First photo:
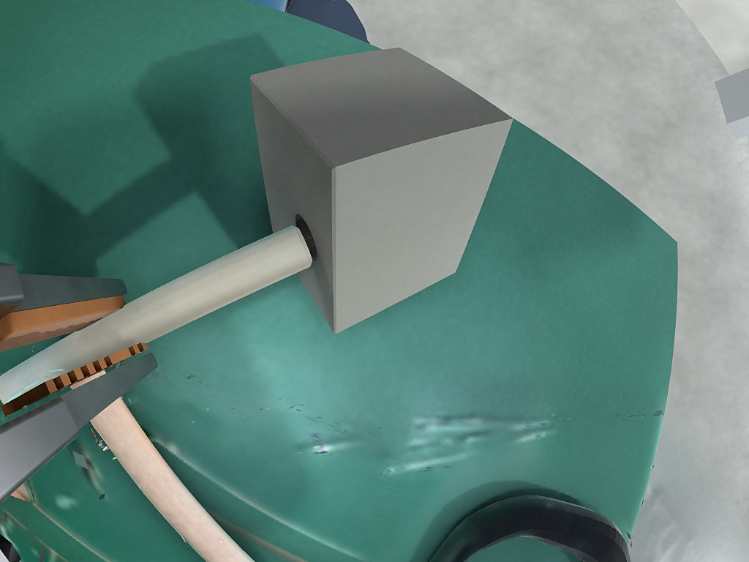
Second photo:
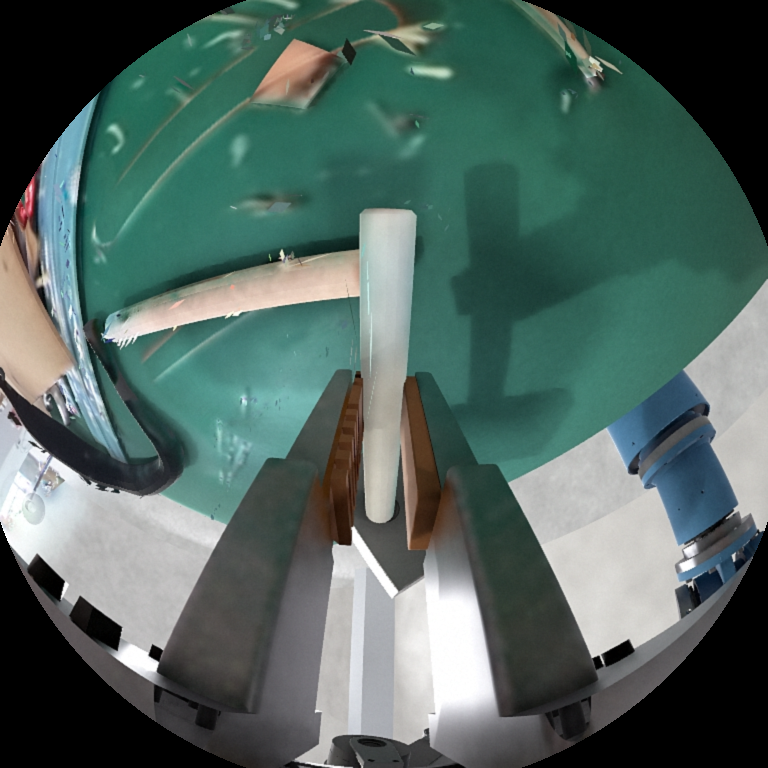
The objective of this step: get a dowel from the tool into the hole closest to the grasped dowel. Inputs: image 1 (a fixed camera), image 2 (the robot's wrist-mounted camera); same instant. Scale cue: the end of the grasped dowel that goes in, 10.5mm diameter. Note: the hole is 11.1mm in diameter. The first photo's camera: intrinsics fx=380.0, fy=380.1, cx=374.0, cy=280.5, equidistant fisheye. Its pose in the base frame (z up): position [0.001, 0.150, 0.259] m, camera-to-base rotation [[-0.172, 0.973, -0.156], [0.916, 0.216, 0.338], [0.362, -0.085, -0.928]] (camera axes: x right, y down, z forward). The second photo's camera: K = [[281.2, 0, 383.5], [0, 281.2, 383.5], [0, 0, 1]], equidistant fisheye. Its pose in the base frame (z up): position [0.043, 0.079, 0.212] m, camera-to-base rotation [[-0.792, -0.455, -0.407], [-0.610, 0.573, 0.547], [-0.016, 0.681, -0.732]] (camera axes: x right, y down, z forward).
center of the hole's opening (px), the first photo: x=305, y=237
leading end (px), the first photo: x=304, y=244
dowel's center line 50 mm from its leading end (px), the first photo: x=122, y=330
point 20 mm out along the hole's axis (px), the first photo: x=229, y=270
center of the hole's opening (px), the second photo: x=384, y=508
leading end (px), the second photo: x=379, y=512
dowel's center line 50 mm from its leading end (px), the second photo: x=382, y=411
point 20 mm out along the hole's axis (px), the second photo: x=385, y=486
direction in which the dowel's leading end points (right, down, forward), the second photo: [-0.03, 0.83, 0.55]
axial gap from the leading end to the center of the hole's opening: 1.5 mm
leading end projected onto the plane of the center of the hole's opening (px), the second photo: x=379, y=513
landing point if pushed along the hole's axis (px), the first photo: x=310, y=241
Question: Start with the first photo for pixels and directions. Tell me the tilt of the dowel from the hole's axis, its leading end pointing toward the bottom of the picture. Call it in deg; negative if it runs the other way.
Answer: -1
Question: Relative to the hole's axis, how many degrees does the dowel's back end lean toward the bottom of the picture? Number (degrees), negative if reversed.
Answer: 1
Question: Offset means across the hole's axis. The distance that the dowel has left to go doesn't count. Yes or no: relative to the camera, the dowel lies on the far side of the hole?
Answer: No
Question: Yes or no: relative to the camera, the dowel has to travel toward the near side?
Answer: No
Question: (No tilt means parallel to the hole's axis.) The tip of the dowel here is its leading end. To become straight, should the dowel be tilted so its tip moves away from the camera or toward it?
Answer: It should be tilted so its tip moves away from the camera.
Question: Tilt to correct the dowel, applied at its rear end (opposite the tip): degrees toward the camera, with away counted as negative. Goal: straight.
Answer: 9°
